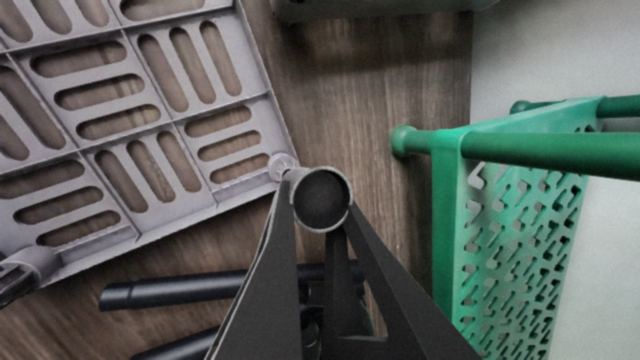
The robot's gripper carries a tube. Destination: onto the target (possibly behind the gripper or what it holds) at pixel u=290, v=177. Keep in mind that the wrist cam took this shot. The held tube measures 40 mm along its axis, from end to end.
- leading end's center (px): (298, 186)
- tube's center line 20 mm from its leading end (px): (309, 192)
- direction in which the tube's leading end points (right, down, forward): [-0.34, -0.11, 0.93]
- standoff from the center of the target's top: 24.7 mm
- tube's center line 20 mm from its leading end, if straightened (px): (308, 196)
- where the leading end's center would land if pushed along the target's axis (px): (290, 177)

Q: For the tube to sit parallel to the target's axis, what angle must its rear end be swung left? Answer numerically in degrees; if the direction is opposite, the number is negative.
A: 2

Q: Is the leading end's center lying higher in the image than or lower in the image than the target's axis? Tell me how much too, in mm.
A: 0.1 mm lower

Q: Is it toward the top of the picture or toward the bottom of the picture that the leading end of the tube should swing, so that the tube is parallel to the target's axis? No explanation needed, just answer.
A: up

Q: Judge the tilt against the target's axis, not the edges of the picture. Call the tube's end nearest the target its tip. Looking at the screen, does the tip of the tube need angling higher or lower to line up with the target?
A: Higher
